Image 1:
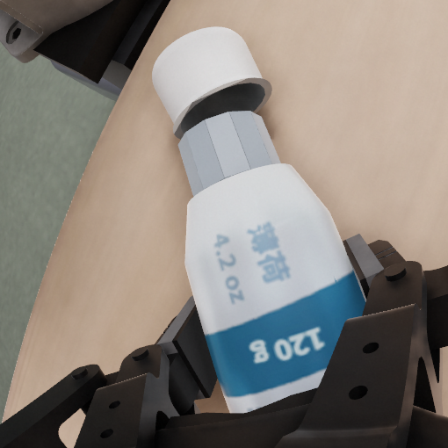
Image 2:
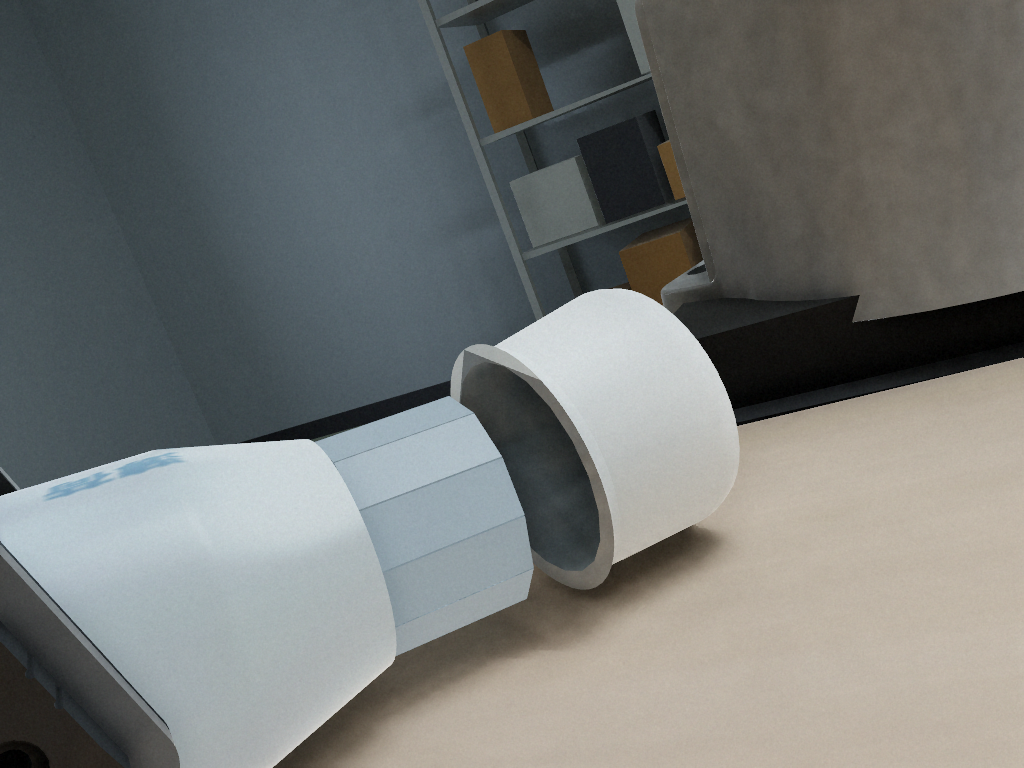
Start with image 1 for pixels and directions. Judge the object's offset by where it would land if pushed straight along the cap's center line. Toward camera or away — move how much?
3.2 mm toward the camera.

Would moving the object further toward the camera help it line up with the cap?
Yes

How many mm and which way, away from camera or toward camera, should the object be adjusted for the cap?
3.2 mm toward the camera.

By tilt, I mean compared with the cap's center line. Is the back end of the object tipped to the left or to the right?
left

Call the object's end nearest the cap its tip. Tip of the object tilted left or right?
Right

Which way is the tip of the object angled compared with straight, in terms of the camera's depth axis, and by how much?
Away from the camera, 5°

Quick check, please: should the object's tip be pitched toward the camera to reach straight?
Yes

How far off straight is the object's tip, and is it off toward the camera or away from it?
5°, away from the camera

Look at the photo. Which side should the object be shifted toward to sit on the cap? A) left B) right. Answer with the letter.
B
